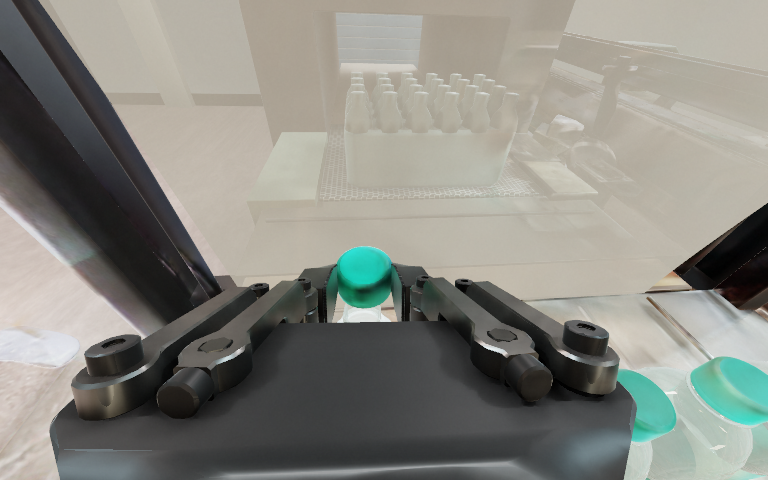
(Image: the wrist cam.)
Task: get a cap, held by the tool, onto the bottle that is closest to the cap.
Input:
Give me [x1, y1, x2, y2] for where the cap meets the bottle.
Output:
[290, 230, 410, 350]
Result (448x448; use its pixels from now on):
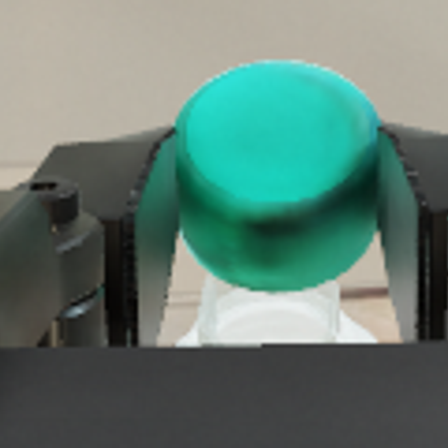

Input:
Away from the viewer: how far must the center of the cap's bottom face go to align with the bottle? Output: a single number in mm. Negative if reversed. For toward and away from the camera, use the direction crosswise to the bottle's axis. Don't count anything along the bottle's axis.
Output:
2.8

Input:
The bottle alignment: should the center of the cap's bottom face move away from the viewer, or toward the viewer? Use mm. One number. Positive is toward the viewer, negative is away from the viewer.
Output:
-2.8

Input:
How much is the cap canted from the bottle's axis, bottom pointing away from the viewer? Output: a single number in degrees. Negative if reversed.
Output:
1.9

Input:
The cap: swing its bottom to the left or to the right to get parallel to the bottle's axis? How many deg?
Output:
0.5° right
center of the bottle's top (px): [269, 304]
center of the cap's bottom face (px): [279, 207]
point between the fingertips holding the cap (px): [278, 141]
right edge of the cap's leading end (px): [380, 203]
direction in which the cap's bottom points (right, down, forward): [-0.04, 0.73, 0.68]
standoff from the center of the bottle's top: 29.4 mm
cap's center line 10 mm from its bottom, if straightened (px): [277, 163]
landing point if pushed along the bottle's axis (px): [281, 318]
